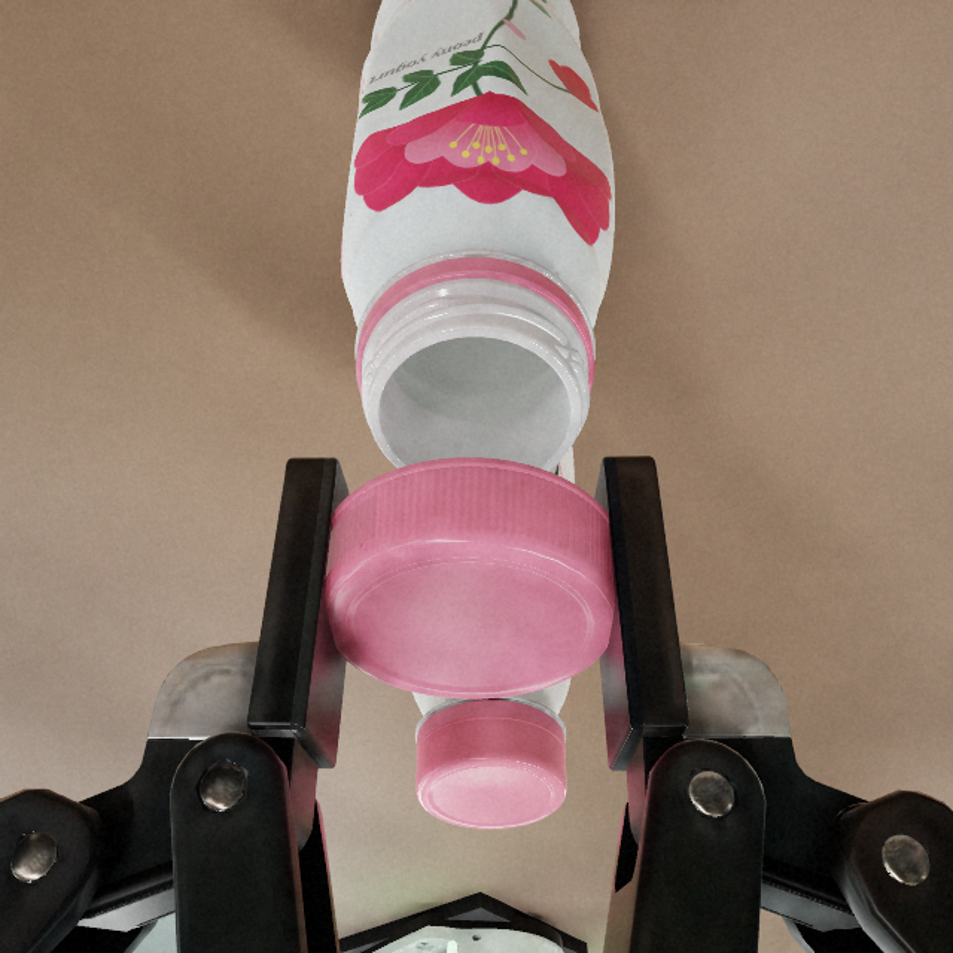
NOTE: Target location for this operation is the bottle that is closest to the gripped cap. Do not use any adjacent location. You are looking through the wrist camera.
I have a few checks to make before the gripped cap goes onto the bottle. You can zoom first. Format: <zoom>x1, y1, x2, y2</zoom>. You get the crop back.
<zoom>220, 170, 790, 740</zoom>
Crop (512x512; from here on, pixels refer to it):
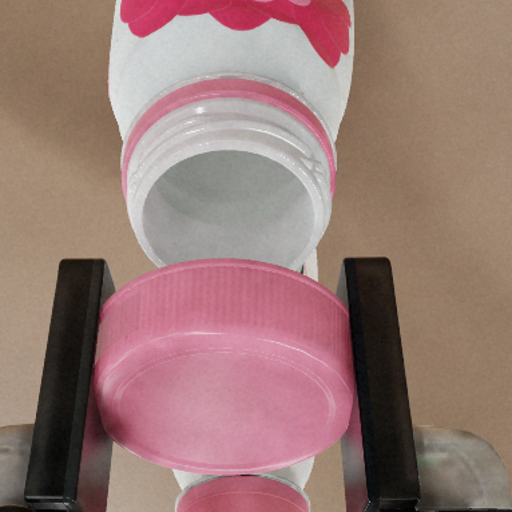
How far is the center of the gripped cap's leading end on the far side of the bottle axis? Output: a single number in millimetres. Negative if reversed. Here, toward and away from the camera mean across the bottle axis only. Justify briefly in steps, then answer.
Leading end at [224, 348], bottle at [228, 223]
Gap along the axis ≈ 26.7 mm
Pushed straight on, it lands at [225, 238]
Its miss has a component of 15.2 px farther from the camera
Scale that way ≈ 4.31 px/mm
Offset = 15.2 / 4.31 = 3.5 mm
Final answer: 3.5
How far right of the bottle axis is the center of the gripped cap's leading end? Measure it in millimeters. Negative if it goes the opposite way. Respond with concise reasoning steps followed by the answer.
Leading end at [224, 348], bottle at [228, 223]
Gap along the axis ≈ 26.7 mm
Pushed straight on, it lands at [225, 238]
Its miss has a component of 2.8 px left
Scale that way ≈ 5.56 px/mm
Offset = 2.8 / 5.56 = 0.5 mm
Final answer: -0.5
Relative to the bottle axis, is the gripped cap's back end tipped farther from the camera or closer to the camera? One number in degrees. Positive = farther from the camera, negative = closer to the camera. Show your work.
If it were straight, the gripped cap would be seen about 48° from end-on
It's seen about 53° from end-on
Its back end leans 53 - 48 = 5° farther from the camera, so its leading end points closer to the camera
Final answer: 5
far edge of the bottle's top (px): [228, 293]
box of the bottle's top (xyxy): [130, 139, 325, 293]
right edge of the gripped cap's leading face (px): [357, 350]
